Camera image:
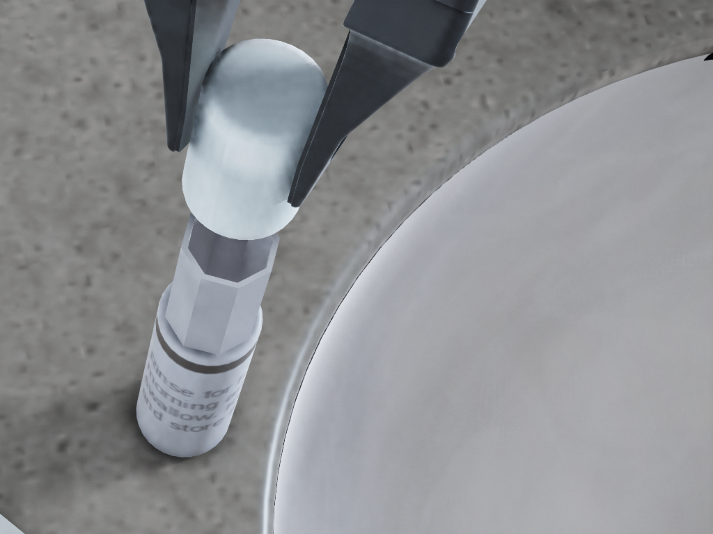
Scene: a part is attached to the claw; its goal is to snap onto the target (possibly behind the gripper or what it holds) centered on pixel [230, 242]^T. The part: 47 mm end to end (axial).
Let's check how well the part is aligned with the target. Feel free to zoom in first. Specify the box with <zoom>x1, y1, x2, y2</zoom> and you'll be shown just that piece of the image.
<zoom>110, 0, 400, 290</zoom>
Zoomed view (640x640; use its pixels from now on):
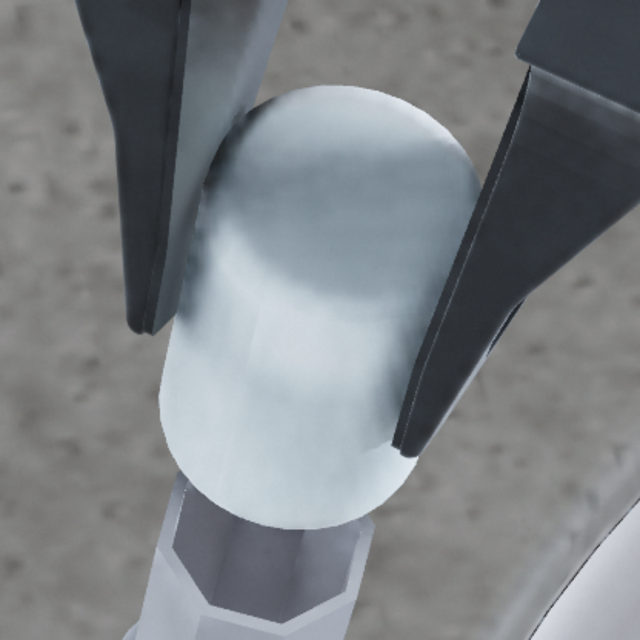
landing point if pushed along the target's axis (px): [285, 438]
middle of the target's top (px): [266, 535]
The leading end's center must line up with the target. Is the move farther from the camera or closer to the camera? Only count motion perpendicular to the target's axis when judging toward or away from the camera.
closer
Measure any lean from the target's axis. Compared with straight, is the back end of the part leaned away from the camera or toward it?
Away from the camera
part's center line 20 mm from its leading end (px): [314, 328]
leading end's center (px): [289, 421]
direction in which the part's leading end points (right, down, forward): [-0.18, 0.47, 0.86]
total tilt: 4.1°
